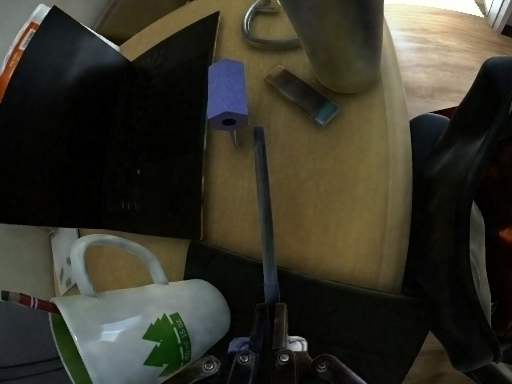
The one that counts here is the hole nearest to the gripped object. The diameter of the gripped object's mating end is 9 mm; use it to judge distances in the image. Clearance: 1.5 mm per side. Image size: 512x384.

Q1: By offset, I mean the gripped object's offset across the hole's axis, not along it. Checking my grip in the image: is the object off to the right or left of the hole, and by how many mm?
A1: Right, 21.5 mm

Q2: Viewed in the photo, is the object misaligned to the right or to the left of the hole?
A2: Right

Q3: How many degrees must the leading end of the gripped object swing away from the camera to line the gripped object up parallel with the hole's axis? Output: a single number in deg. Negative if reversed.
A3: -0.3

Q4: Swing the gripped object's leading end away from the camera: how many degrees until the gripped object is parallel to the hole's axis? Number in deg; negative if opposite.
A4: -0.3

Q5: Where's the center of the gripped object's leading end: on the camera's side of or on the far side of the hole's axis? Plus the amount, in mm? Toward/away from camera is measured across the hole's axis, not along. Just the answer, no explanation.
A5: camera's side, 7.5 mm

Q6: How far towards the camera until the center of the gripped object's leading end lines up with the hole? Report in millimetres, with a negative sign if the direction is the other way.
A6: -7.5
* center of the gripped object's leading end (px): x=257, y=127
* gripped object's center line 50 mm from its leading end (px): x=263, y=194
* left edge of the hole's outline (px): x=221, y=123
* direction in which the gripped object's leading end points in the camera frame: [-0.08, -0.98, 0.18]
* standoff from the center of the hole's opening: 10.7 mm
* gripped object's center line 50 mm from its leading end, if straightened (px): x=264, y=194
